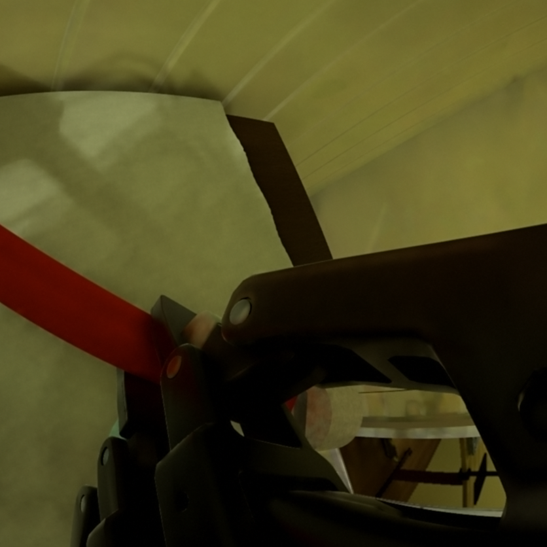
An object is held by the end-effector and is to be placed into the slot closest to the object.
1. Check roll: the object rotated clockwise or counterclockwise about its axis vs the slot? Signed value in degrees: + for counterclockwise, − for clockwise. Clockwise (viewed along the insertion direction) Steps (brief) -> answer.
Across its leading end, its midline runs from (281, 425) to (296, 389)
Matched to the slot, that would run from (285, 426) to (293, 388)
So it's rolled about 14° clockwise
Answer: -14
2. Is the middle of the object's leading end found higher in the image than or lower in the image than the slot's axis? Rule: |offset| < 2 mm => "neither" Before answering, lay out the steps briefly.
Leading end at (289, 407), slot at (299, 414)
Gap along the axis ≈ 2.8 mm
Pushed straight in, it lands at (293, 407)
Its miss has a component of 6.8 px up in the image
Scale that way ≈ 2.1 px/mm
Offset = 6.8 / 2.1 = 3.2 mm
Answer: Higher
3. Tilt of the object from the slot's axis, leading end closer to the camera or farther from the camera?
Farther
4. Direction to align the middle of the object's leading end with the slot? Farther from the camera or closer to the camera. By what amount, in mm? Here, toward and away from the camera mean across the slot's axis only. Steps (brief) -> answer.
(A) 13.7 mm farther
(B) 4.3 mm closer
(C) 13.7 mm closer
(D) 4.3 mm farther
Leading end at (289, 407), slot at (299, 414)
Gap along the axis ≈ 2.8 mm
Pushed straight in, it lands at (293, 407)
Its miss has a component of 6.7 px farther from the camera
Scale that way ≈ 1.56 px/mm
Offset = 6.7 / 1.56 = 4.3 mm
Answer: B
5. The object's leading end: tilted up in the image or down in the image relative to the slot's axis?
Down
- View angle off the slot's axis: 43°
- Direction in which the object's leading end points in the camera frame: [0.71, 0.49, 0.51]
